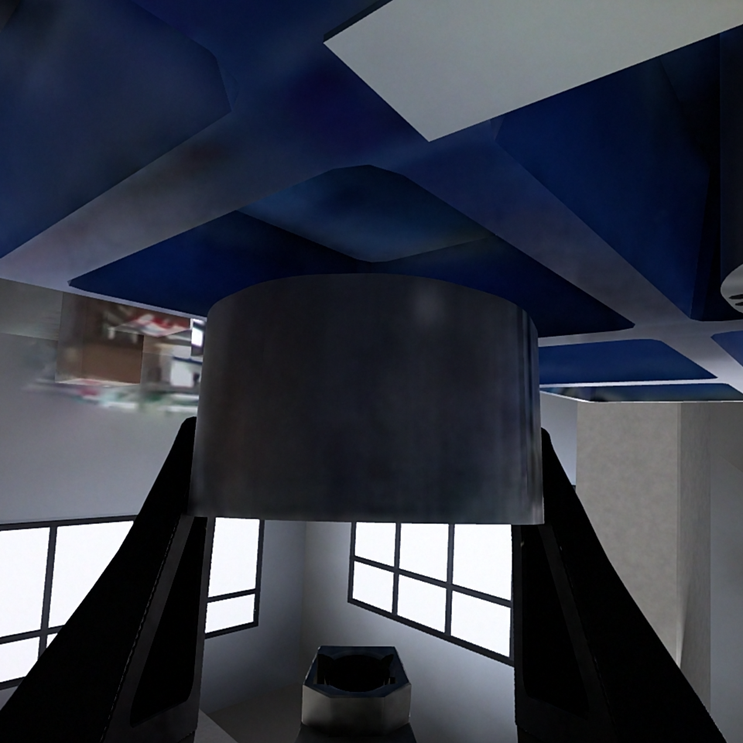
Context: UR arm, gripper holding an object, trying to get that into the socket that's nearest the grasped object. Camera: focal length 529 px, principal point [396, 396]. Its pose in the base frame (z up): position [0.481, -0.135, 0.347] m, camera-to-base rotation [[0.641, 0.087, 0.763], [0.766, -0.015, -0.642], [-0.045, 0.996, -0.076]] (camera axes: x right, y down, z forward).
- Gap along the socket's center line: 0.0100 m

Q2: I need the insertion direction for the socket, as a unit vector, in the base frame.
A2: [0.00, 0.00, -1.00]

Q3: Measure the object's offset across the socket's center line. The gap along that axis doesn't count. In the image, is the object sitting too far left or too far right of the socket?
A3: Right

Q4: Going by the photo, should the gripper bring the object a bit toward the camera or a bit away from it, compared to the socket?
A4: A bit away from the camera, 8.1 mm.
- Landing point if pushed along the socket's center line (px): [376, 300]
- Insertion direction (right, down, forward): [0.04, -1.00, 0.08]

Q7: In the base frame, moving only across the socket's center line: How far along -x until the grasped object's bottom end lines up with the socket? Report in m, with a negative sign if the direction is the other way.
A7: -0.0049
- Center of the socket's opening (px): [369, 308]
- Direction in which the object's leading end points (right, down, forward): [0.02, -0.98, 0.21]
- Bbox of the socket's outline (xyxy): [56, 151, 643, 353]
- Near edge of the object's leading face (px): [378, 273]
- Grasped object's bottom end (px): [374, 341]

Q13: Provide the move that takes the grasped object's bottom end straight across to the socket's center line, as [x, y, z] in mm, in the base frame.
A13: [4.9, -6.6, 0.0]

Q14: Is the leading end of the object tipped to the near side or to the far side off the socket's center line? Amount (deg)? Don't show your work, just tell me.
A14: Far side, 7.7°

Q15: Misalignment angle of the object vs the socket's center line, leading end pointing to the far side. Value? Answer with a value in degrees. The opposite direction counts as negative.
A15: 7.7

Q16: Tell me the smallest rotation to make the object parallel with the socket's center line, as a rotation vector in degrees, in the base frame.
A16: [6, 5, 0]
